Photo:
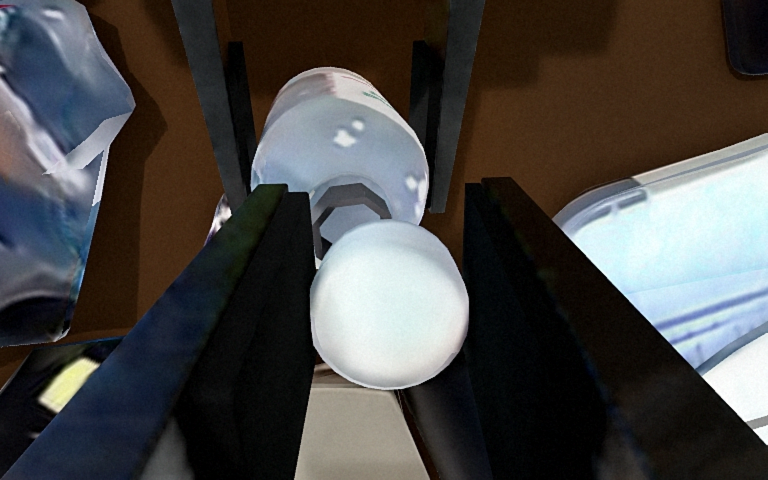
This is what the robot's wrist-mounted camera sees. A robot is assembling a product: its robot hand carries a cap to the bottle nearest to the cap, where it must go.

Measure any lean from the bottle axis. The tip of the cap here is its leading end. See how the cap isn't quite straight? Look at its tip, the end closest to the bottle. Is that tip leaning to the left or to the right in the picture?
Right
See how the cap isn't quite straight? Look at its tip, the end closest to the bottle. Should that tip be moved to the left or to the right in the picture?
Left
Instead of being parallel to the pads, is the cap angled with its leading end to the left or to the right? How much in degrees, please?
0°
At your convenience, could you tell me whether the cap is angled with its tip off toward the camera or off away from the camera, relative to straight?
Away
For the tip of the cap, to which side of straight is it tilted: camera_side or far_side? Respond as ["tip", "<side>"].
["tip", "far_side"]
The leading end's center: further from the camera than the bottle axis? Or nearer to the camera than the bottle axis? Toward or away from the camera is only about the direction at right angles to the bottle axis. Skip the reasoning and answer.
Nearer
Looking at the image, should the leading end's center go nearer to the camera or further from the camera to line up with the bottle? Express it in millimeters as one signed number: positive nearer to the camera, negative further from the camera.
-2
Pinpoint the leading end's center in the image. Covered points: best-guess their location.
[388, 289]
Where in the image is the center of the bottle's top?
[353, 237]
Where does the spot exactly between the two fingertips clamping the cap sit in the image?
[386, 261]
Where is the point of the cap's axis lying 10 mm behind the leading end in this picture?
[387, 312]
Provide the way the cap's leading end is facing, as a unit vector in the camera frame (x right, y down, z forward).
[0.01, -0.23, 0.97]
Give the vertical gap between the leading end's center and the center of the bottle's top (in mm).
27
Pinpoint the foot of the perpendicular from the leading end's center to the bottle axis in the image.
[369, 305]
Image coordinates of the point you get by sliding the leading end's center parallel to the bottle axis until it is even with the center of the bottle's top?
[367, 224]
